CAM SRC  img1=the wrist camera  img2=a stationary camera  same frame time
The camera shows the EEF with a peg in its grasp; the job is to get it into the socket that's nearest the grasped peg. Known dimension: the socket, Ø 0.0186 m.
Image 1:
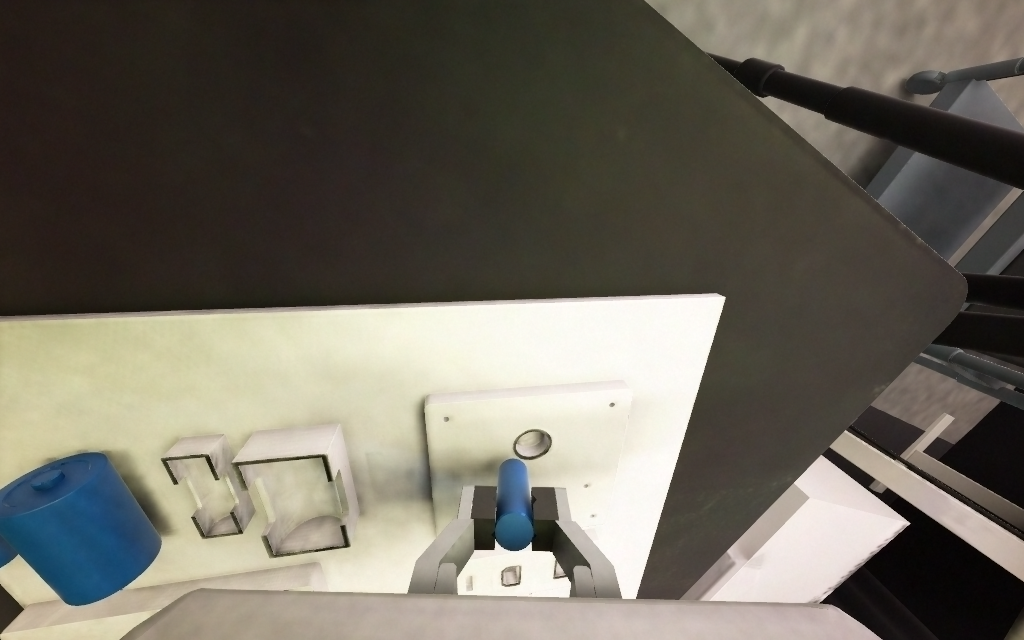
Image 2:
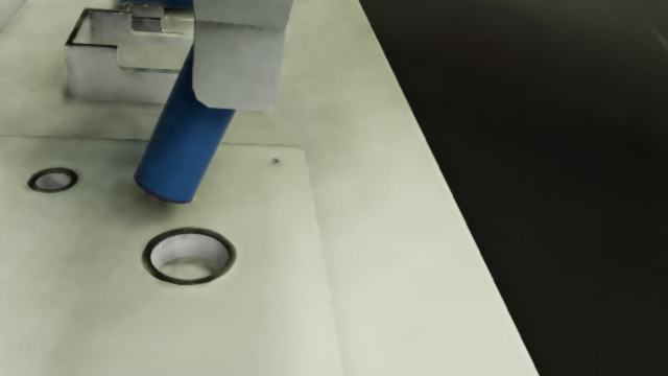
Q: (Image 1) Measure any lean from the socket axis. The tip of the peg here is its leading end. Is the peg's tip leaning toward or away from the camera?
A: It's leaning away from the camera.
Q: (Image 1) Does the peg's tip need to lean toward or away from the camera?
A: It needs to lean toward the camera.
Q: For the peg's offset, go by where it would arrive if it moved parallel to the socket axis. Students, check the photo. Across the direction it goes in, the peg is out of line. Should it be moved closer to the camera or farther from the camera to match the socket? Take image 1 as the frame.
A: Closer
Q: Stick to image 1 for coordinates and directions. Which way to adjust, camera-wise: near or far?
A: Near.
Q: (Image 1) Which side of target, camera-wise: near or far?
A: Far.
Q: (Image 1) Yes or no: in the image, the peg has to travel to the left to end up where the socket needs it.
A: No
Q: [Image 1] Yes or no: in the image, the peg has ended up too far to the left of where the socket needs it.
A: Yes
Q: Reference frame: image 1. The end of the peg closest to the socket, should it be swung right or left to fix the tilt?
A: It should be swung left.
